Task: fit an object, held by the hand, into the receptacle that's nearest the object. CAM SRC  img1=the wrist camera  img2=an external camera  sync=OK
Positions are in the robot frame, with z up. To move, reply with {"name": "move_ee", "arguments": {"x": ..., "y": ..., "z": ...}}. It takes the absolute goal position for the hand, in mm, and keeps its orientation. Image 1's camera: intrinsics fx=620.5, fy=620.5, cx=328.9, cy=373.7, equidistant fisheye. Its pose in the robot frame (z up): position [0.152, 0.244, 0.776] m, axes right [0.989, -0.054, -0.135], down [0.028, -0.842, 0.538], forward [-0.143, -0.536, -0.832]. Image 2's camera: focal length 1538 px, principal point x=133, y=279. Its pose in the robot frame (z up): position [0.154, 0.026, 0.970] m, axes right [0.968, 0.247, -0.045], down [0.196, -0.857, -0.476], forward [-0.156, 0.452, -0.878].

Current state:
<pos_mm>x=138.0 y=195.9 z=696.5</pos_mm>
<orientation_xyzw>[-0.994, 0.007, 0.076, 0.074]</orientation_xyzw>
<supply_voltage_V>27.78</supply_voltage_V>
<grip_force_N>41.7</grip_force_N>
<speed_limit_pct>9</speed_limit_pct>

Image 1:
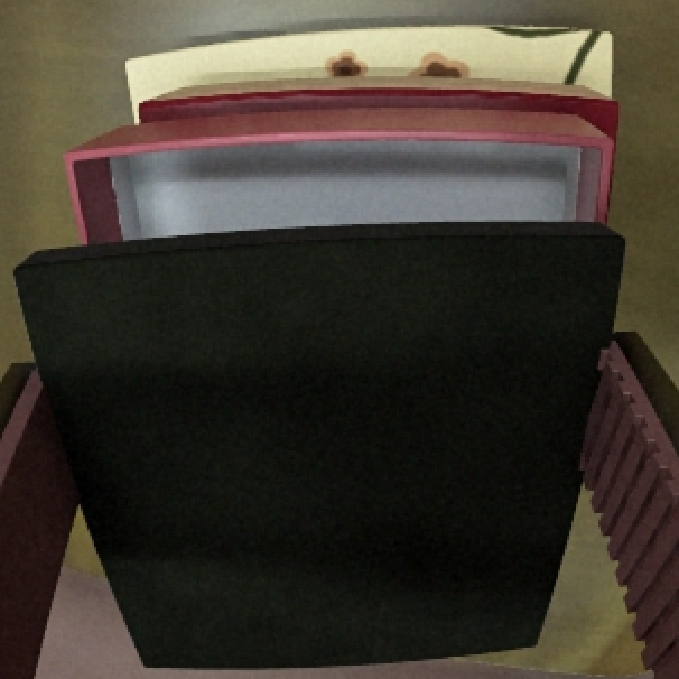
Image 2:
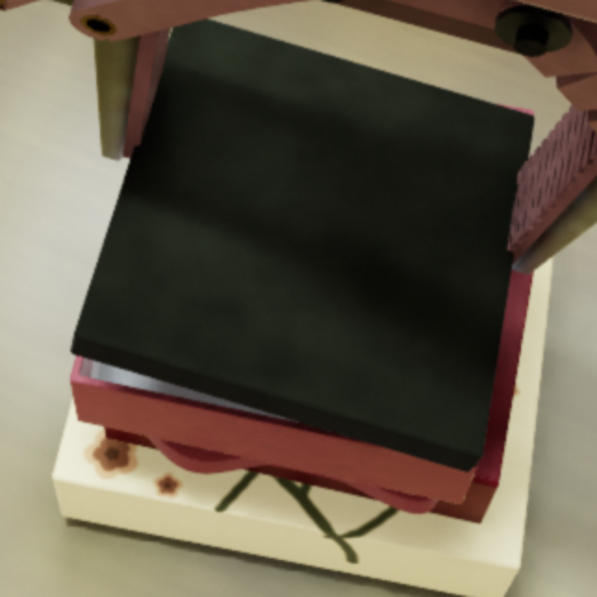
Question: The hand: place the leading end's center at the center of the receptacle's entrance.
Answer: {"name": "move_ee", "arguments": {"x": 137.3, "y": 203.7, "z": 682.6}}
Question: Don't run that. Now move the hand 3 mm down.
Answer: {"name": "move_ee", "arguments": {"x": 138.0, "y": 195.9, "z": 693.5}}
